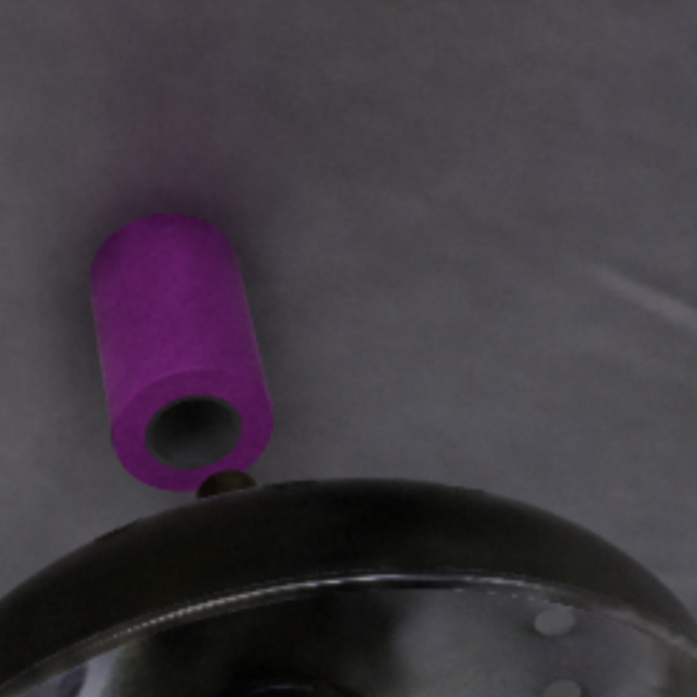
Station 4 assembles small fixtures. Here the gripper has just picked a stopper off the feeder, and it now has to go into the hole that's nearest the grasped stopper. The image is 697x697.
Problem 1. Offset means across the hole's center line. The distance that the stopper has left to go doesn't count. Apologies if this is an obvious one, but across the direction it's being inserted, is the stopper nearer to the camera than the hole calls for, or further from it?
further
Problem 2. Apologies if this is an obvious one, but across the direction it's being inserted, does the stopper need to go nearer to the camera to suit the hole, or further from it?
nearer
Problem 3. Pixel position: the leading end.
(225, 487)
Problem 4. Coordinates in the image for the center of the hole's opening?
(193, 432)
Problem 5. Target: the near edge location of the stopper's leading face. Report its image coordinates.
(221, 464)
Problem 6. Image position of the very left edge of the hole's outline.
(151, 441)
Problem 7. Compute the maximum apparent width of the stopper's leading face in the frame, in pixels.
66 px
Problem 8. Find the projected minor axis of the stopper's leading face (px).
46 px
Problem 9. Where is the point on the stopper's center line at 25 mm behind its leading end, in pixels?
(261, 665)
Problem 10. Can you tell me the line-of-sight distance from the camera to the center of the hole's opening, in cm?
19.8 cm
